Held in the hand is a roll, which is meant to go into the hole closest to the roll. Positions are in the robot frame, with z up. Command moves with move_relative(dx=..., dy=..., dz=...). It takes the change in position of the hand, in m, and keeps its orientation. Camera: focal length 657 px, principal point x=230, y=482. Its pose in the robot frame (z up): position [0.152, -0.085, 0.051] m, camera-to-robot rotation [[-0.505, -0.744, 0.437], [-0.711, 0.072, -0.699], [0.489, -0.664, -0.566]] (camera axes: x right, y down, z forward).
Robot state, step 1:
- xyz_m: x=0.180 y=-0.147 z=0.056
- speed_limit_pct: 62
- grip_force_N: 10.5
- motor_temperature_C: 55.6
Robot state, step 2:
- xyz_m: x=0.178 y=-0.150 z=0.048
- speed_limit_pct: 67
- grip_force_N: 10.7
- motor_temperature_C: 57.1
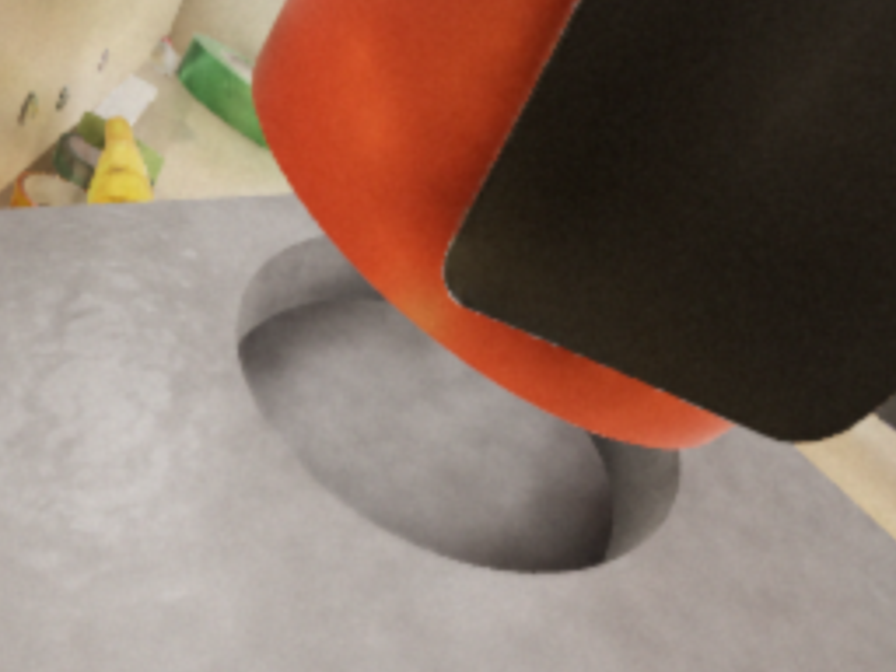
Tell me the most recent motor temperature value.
57.1 C
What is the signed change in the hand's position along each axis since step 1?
x=-0.002 y=-0.003 z=-0.008
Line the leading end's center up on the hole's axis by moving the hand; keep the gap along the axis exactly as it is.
move_relative(dx=-0.002, dy=-0.004, dz=0.002)
